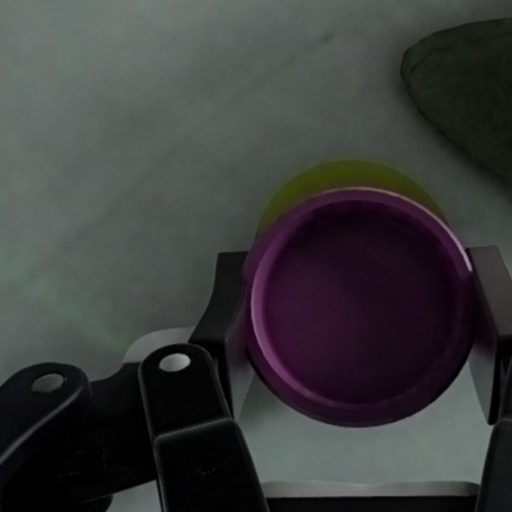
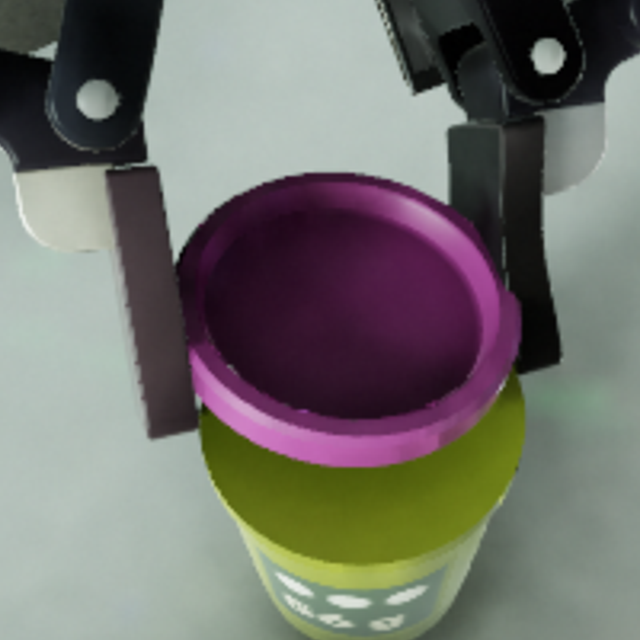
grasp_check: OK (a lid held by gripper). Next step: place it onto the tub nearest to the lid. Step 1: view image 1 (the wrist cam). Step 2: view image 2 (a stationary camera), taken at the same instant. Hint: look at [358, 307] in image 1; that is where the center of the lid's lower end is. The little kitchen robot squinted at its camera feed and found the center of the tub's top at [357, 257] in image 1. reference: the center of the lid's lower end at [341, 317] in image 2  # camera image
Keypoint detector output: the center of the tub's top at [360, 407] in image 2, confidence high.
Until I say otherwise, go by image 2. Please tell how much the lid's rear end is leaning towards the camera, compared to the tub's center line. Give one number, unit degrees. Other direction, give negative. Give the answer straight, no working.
-2
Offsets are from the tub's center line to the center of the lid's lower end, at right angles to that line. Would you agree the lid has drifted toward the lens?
No
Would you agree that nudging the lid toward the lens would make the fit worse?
No
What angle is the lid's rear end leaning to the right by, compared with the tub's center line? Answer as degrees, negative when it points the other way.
9
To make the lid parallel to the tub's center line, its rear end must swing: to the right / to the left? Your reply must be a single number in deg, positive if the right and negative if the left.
-9
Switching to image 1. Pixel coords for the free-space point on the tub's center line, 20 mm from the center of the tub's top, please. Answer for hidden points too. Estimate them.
[376, 232]
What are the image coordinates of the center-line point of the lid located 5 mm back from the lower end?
[358, 302]
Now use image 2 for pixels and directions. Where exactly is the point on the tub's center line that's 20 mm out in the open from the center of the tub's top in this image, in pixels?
[353, 327]
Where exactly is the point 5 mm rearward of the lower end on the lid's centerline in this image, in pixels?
[345, 296]
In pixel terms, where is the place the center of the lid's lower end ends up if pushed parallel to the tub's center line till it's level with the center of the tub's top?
[343, 337]
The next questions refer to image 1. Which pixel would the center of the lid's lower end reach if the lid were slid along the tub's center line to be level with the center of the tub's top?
[353, 311]
